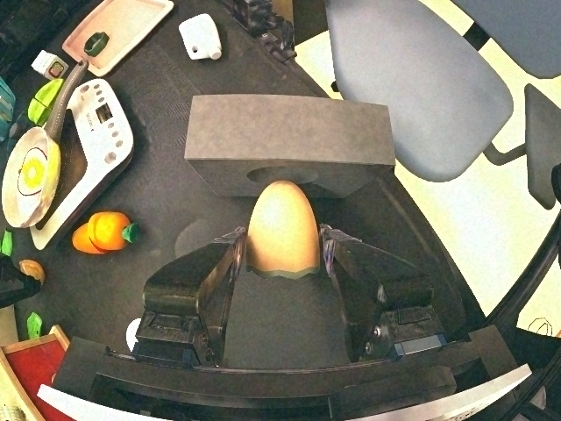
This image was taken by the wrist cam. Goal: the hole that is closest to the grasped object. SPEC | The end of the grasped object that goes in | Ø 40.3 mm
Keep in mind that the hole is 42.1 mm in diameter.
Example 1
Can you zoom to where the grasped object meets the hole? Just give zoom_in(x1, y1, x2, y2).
zoom_in(200, 130, 360, 290)
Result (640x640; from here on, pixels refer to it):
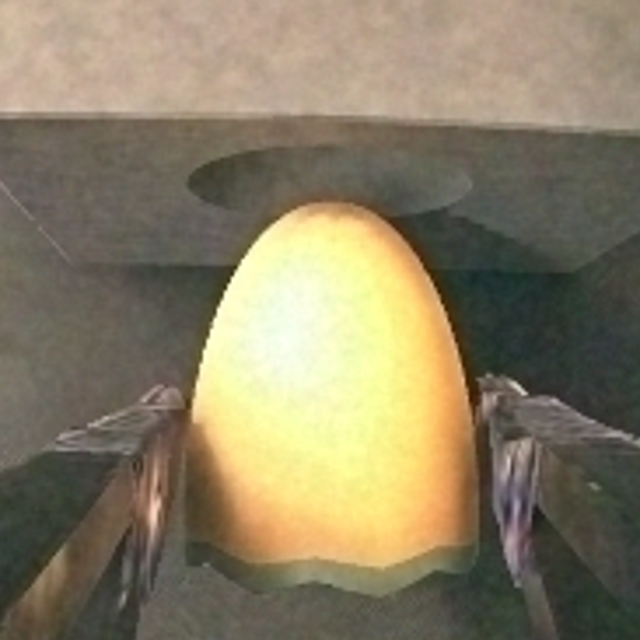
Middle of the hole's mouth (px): (329, 187)
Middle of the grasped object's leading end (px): (330, 202)
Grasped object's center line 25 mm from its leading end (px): (331, 376)
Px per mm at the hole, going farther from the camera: 1.8
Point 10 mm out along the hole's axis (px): (328, 253)
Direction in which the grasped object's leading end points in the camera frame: [0.00, -1.00, -0.03]
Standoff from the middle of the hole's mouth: 3.5 mm
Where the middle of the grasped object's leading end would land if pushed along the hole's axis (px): (330, 178)
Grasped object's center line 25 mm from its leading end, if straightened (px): (329, 376)
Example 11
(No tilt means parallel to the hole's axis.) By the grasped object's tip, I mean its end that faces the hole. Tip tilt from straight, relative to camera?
9.5° toward the camera.
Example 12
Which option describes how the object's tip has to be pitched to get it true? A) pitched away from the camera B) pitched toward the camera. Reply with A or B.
A
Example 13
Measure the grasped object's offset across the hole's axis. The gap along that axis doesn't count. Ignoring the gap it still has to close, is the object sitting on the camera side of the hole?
Yes
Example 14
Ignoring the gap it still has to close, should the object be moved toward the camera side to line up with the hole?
No
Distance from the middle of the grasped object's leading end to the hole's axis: 5.0 mm
